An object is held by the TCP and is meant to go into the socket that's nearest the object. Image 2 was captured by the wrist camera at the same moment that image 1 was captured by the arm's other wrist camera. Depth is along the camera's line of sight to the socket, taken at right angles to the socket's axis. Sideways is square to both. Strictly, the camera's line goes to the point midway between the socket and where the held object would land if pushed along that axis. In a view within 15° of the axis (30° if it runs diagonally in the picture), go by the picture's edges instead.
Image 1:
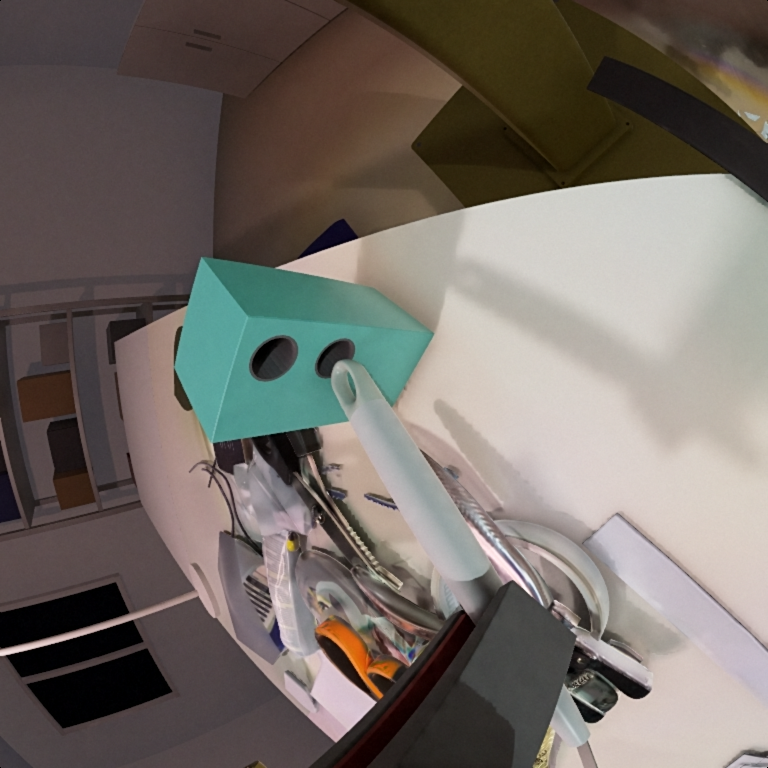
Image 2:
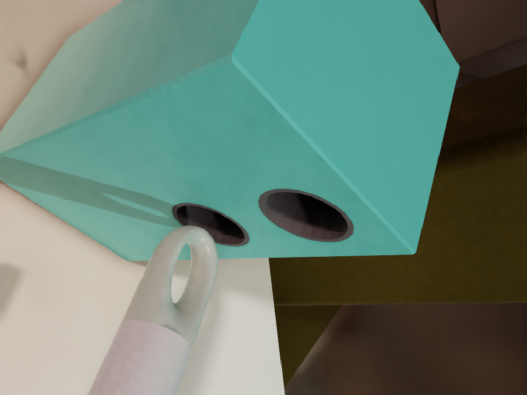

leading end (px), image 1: [340, 364]
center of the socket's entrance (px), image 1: [335, 358]
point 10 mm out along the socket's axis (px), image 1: [352, 375]
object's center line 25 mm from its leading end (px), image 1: [370, 415]
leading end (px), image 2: [198, 231]
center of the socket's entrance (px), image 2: [210, 225]
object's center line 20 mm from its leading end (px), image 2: [164, 316]
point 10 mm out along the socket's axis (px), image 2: [191, 268]
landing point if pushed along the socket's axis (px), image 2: [202, 223]
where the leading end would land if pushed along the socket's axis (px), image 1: [337, 361]
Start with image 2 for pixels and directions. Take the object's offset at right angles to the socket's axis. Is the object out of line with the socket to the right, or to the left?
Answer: left
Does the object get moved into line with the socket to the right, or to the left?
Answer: right
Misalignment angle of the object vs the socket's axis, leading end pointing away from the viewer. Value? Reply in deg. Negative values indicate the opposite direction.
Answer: 12.4
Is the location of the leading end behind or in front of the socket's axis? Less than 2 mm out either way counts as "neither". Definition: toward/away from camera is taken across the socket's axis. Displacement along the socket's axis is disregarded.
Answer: neither
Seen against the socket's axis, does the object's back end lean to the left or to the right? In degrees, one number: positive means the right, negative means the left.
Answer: 2.5
